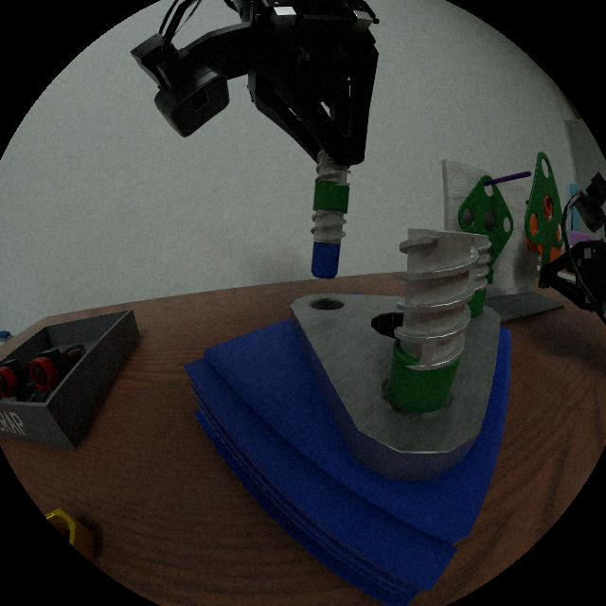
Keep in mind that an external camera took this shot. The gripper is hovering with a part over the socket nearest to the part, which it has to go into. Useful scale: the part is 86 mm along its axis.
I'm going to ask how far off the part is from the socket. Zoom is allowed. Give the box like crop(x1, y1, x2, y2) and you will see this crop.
crop(220, 190, 390, 360)
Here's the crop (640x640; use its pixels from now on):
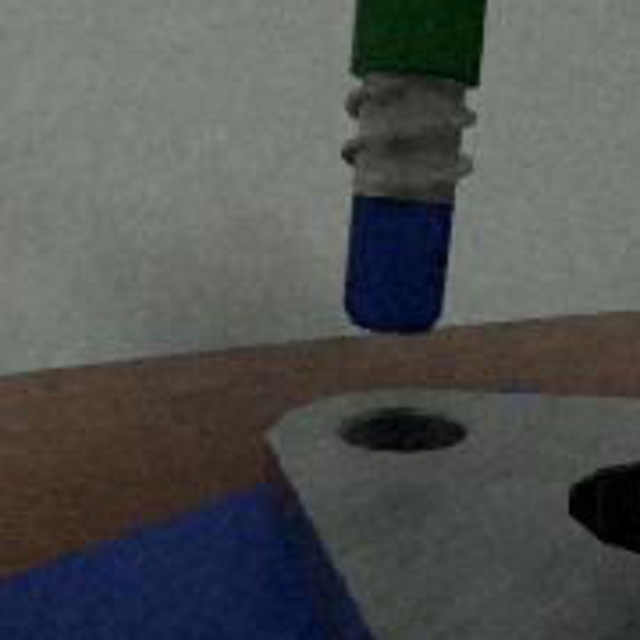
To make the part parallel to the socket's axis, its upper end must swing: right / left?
Left
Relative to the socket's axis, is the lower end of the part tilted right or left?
Left
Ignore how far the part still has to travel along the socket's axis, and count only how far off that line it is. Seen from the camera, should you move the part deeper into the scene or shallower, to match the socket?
Deeper
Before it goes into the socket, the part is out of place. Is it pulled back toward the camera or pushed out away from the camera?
Pulled back
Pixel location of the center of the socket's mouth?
[405, 428]
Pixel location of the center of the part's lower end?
[390, 327]
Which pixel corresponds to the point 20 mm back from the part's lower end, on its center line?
[403, 200]
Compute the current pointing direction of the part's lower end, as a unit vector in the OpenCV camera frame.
[-0.08, 0.95, 0.29]
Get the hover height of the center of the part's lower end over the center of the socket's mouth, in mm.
18
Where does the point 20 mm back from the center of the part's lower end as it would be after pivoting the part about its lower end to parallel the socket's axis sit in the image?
[385, 200]
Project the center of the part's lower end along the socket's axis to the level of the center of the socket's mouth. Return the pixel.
[393, 434]
